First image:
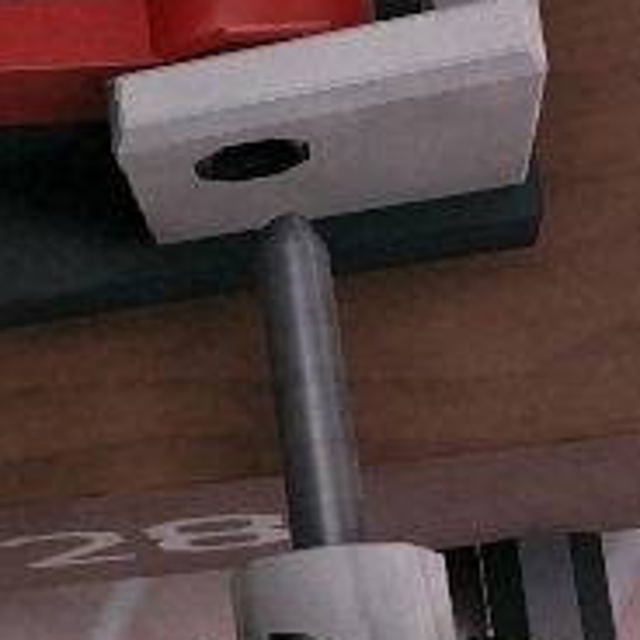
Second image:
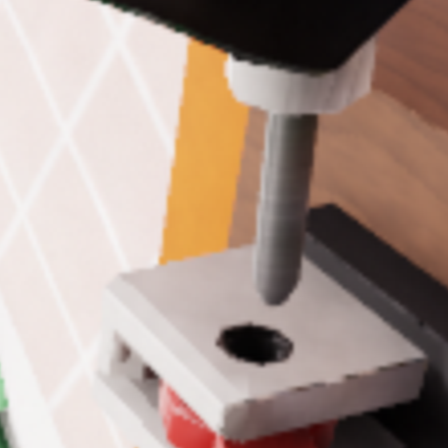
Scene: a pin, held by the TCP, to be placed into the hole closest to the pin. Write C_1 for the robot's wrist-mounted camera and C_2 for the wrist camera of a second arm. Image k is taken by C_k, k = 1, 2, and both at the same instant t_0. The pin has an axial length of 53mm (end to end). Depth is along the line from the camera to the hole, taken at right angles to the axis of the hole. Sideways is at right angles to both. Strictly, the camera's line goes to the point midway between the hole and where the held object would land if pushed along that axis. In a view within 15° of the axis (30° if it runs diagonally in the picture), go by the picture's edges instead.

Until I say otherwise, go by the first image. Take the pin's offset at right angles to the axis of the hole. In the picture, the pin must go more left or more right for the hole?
More left

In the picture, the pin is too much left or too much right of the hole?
Too much right

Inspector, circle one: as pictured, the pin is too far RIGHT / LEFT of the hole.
Right

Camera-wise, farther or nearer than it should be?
Farther

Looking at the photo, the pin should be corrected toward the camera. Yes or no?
Yes

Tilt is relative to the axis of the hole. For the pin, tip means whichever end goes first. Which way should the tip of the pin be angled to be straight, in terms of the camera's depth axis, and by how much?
Toward the camera, 4°

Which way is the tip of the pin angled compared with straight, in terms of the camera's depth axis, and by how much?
Away from the camera, 4°

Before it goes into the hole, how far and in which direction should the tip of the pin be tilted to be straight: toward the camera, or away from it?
4° toward the camera
